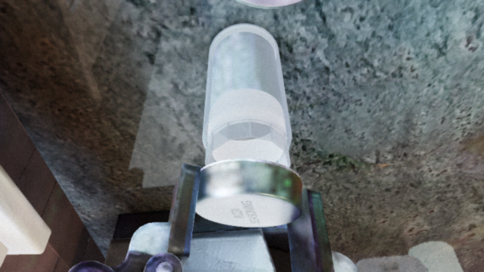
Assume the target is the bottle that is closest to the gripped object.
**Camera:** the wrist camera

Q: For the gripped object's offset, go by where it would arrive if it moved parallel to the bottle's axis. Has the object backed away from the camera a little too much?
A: No

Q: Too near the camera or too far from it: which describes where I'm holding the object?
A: Too near the camera.

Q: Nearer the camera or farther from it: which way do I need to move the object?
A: Farther from it.

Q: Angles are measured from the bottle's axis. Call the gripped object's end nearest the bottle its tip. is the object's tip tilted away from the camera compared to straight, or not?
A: no

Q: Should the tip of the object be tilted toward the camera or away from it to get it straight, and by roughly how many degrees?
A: Away from the camera, 13°

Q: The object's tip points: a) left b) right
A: b
